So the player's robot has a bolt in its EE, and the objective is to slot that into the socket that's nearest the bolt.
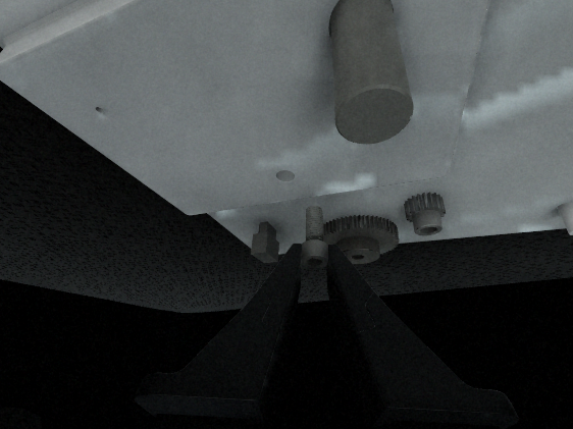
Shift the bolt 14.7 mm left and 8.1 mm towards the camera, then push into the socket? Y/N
No. Swing the bolt's back end 7 degrees away from the camera, pivoting on its leading end. Then make that move, and guide it straight in.
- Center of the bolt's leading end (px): (314, 210)
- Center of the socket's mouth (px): (285, 176)
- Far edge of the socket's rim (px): (285, 181)
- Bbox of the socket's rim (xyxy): [276, 170, 294, 181]
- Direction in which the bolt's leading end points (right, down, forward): [0.04, -0.84, 0.55]
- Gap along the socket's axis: 14.2 mm
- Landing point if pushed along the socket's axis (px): (314, 186)
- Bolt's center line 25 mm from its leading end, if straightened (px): (314, 258)
